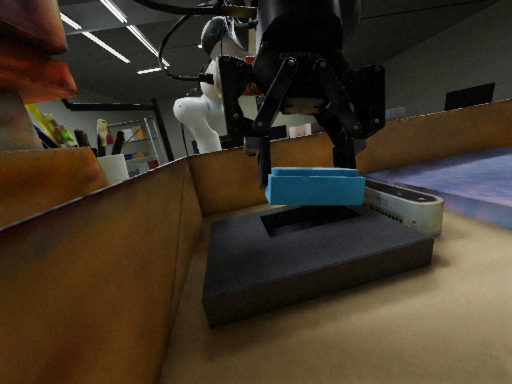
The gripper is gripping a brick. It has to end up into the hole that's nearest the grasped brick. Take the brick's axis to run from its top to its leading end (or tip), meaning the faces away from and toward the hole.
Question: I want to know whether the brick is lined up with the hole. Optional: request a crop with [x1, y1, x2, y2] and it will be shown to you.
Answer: [230, 90, 410, 270]
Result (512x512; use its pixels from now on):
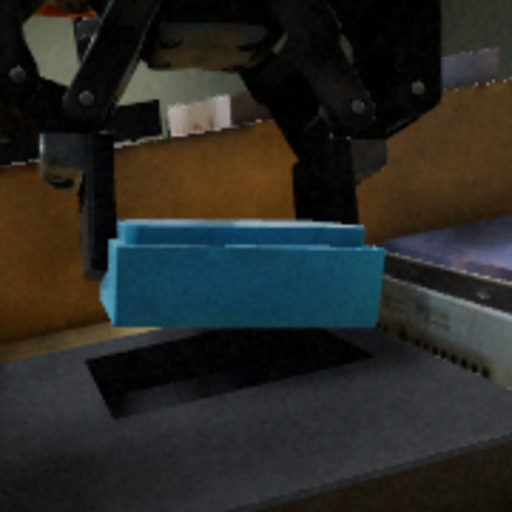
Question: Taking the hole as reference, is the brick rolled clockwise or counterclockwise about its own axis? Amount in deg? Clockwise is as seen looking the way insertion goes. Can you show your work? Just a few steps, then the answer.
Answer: Across its leading end, its midline runs from (106,312) to (340,312)
Matched to the hole, that would run from (108,315) to (332,309)
So it's rolled about 7° clockwise
Answer: Clockwise, 7 deg
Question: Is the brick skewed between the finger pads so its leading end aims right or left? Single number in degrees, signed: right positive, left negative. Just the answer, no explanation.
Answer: 0
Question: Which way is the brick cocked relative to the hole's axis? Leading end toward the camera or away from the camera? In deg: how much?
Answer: Toward, 8 deg
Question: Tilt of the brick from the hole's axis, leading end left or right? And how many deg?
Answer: Left, 8 deg
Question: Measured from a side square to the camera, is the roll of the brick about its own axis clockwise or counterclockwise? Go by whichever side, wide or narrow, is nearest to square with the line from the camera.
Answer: Counterclockwise
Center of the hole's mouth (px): (216,358)
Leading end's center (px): (224,312)
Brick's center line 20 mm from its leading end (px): (230,237)
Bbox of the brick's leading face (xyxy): [100, 299, 376, 328]
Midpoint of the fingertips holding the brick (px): (217,293)
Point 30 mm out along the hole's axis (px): (207,254)
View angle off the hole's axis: 64 deg
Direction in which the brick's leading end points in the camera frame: [-0.01, 0.98, 0.19]
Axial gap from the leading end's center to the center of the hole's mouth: 13.5 mm
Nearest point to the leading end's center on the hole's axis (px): (212,313)
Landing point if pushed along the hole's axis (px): (228,358)
